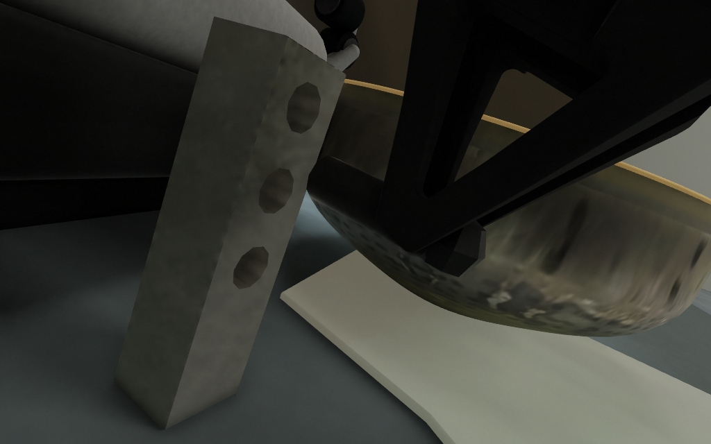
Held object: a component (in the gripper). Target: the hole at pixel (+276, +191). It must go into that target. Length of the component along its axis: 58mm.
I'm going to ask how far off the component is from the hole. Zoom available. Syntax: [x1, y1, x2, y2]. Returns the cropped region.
[210, 30, 500, 320]
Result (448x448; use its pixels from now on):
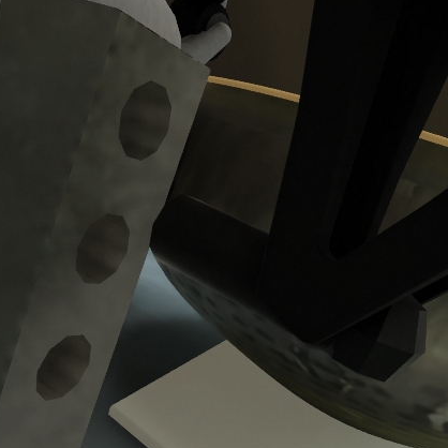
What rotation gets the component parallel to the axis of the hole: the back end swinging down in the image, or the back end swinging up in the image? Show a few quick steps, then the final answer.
Leading end at (174, 228)
50 mm back along its center line: (379, 332)
If it were straight, that would be at (385, 322)
The difference has a component of 12.5 px down in the image
At about 5.47 px/mm, that's 12.5 / 5.47 = 2.3 mm
Its back end leans asin(2.3 / 50) = 3° that way, so its leading end points up in the image
Final answer: up
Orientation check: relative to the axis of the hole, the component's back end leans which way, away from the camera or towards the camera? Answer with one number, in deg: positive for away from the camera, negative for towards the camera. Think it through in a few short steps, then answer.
If it were straight, the component would be seen about 58° from end-on
It's seen about 57° from end-on
Its back end leans 58 - 57 = 1° towards the camera, so its leading end points away from the camera
Final answer: -1
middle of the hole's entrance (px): (103, 249)
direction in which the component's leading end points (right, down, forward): [-0.79, -0.43, 0.44]
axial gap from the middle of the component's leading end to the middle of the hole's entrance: 15.6 mm
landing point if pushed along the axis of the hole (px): (121, 204)
